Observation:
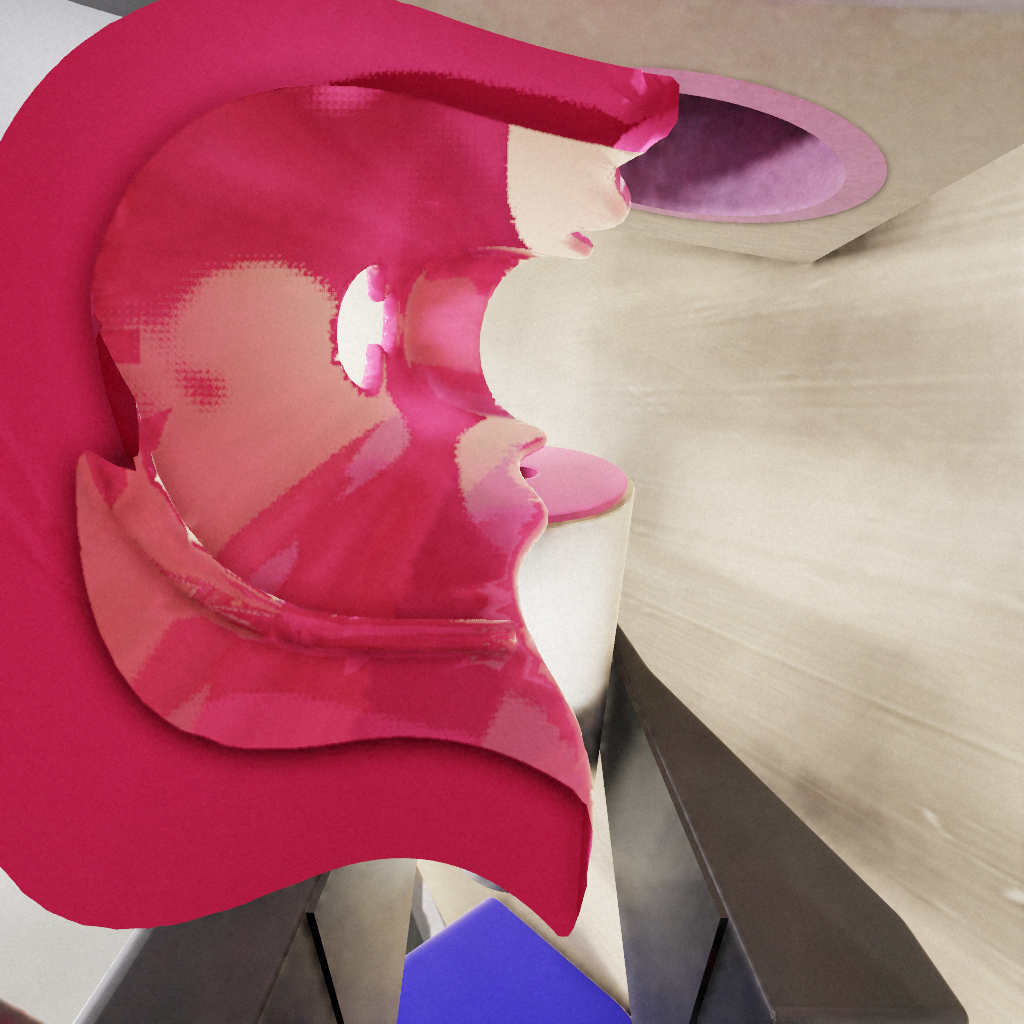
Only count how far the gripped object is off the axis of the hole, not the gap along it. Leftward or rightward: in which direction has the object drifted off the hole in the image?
Leftward

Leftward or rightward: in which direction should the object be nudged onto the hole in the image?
Rightward

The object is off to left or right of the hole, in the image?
Left

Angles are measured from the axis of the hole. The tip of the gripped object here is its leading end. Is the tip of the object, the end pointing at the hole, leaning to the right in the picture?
No

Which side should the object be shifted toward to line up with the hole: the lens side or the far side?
the far side
